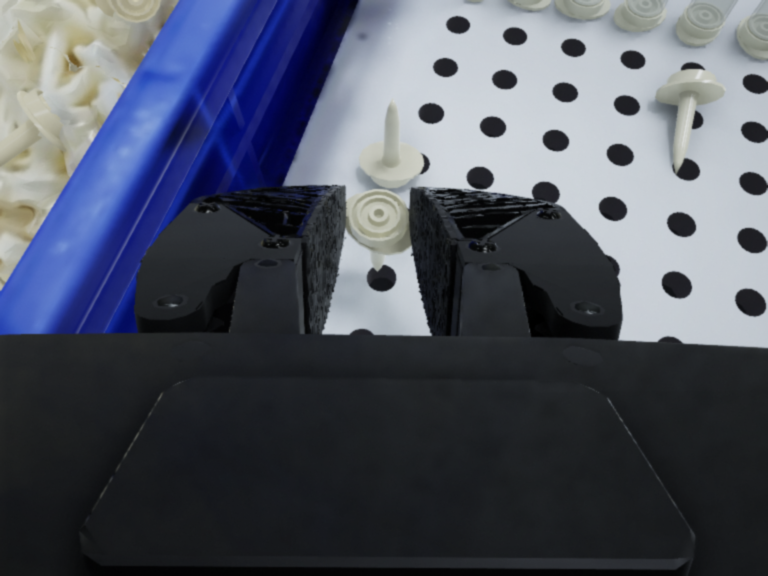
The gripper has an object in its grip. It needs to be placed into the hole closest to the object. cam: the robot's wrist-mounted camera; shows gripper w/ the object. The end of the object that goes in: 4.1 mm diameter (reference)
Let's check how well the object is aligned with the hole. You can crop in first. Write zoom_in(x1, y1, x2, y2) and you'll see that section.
zoom_in(330, 210, 430, 310)
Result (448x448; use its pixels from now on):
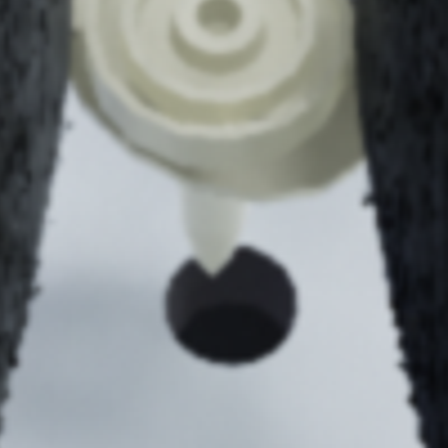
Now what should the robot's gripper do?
It's lined up and straight, so slide it straight in.
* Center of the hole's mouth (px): (231, 304)
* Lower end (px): (211, 276)
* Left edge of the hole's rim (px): (164, 305)
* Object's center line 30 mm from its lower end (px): (216, 82)
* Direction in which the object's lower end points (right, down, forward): [-0.02, 0.40, 0.92]
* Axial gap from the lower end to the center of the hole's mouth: 2 mm
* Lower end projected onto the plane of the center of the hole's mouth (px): (212, 285)
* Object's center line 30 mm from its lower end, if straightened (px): (206, 84)
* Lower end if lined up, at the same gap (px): (231, 295)
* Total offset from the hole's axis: 2 mm
